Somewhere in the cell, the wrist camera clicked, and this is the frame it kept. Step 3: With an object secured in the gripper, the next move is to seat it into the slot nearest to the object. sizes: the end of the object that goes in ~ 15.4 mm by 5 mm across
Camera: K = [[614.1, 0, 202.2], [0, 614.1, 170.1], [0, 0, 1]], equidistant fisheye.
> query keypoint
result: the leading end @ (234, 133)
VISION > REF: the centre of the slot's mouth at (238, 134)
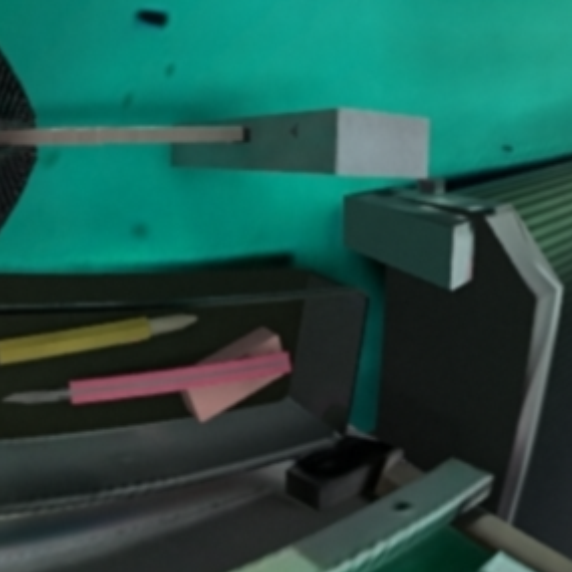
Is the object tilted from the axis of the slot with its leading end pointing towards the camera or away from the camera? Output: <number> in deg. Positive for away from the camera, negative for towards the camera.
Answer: -1
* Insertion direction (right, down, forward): [0.89, 0.03, 0.45]
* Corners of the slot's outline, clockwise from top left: (227, 126), (250, 124), (250, 142), (227, 143)
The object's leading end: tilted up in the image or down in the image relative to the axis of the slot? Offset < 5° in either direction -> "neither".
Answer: neither
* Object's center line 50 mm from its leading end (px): (104, 135)
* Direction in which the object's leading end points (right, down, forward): [0.90, -0.03, 0.44]
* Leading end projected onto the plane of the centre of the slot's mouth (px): (242, 134)
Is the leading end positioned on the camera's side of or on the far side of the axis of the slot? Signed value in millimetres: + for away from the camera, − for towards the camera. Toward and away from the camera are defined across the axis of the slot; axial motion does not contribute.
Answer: -2.7
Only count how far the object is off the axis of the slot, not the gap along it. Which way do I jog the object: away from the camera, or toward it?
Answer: away
